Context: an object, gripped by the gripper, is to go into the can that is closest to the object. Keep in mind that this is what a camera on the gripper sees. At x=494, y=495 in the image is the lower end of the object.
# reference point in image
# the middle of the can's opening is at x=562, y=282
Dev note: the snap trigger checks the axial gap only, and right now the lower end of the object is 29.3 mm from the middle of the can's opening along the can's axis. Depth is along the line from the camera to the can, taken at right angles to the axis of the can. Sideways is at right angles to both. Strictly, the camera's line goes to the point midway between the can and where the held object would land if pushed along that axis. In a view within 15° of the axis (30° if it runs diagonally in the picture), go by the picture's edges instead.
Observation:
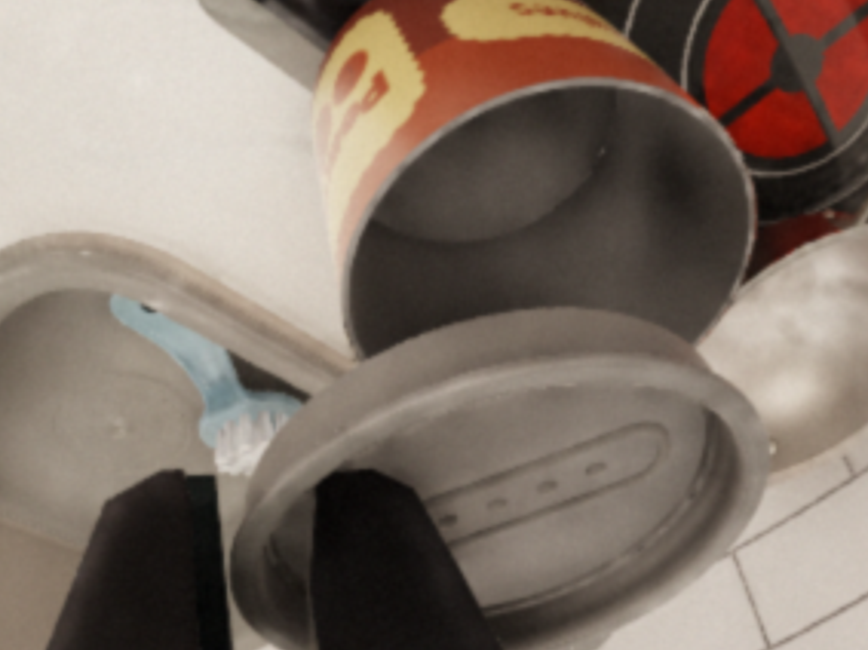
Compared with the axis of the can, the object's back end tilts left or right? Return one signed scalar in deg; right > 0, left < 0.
1
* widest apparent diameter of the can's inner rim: 418 px
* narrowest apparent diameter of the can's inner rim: 312 px
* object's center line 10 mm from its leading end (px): x=513, y=563
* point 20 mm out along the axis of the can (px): x=609, y=382
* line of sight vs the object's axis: 57°
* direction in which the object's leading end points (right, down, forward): [-0.08, -0.75, 0.65]
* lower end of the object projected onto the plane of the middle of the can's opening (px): x=447, y=333
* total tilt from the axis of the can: 1°
